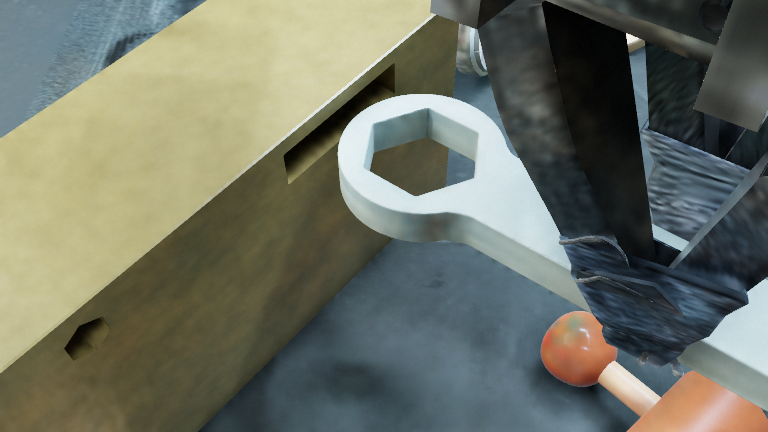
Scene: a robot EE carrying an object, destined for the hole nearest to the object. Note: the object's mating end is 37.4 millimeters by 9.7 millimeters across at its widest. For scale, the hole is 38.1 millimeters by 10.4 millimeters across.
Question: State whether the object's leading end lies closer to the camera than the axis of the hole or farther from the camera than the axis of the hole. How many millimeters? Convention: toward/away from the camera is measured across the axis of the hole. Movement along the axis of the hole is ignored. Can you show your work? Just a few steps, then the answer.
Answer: Leading end at [356, 130], hole at [342, 122]
Gap along the axis ≈ 4.0 mm
Pushed straight in, it lands at [343, 122]
Its miss has a component of 1.1 px farther from the camera
Scale that way ≈ 2.08 px/mm
Offset = 1.1 / 2.08 = 0.5 mm
=> Farther, 0.5 mm
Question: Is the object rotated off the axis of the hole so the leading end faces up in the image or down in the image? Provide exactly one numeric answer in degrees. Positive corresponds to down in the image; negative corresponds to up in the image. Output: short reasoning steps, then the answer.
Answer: Leading end at [356, 130]
50 mm back along its center line: [545, 228]
If it were straight, that would be at [535, 244]
The difference has a component of 19.4 px up in the image
At about 4.81 px/mm, that's 19.4 / 4.81 = 4.0 mm
Its back end leans asin(4.0 / 50) = 5° that way, so its leading end points down in the image
=> 5
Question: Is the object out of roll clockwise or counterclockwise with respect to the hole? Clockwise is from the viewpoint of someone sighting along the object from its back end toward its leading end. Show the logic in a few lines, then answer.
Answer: Across its leading end, its midline runs from [336, 148] to [375, 113]
Matched to the hole, that would run from [337, 150] to [375, 112]
So it's rolled about 4° clockwise
=> Clockwise
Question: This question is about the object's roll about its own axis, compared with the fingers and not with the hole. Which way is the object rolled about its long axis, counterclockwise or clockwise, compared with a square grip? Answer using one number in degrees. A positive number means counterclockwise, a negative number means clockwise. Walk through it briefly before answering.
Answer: Across its leading end, its midline runs from [336, 148] to [375, 113]
Square in the fingers, that would run from [336, 145] to [375, 116]
So it's rolled about 7° counterclockwise
=> 7
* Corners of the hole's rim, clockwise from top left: [283, 155], [394, 62], [394, 93], [288, 184]
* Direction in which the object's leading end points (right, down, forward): [-0.80, -0.45, 0.40]
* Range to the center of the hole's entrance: 18.2 cm
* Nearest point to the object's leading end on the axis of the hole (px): [355, 130]
